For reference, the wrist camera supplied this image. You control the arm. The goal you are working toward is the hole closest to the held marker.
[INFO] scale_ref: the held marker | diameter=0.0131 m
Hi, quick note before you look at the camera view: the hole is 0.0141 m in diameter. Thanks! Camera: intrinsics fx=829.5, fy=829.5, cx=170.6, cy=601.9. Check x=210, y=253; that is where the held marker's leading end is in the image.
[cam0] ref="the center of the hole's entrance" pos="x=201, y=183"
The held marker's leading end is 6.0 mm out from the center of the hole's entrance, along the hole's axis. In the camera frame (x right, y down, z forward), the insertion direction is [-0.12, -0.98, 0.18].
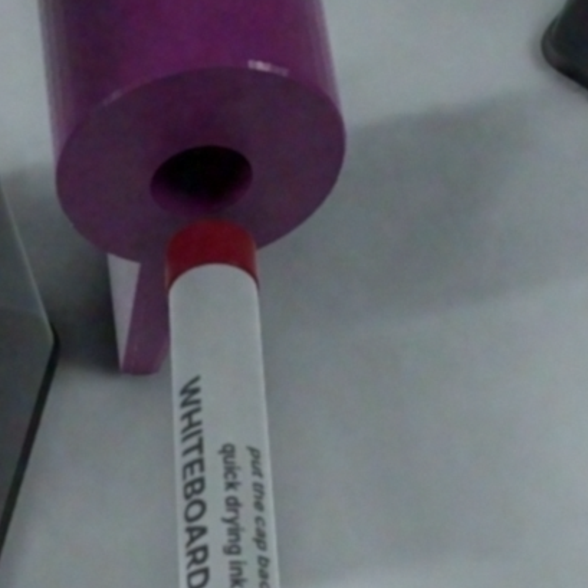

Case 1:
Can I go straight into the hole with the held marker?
No. Swing the held marker's back end 4° to the right and 10° away from the viewer, pivoting on its leading end. Move the held marker 7.1 mm toward the viewer. Then push it straight in.
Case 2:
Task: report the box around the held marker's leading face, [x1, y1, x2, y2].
[165, 218, 256, 284]
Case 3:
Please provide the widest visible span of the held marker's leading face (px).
91
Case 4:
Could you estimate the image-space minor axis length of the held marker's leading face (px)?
66
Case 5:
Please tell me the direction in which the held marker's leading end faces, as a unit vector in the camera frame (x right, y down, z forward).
[-0.03, -0.94, 0.33]
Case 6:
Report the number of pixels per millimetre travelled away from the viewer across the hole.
4.9
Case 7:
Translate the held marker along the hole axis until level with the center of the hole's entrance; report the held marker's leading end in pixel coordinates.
x=205, y=215
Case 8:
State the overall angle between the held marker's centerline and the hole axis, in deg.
10
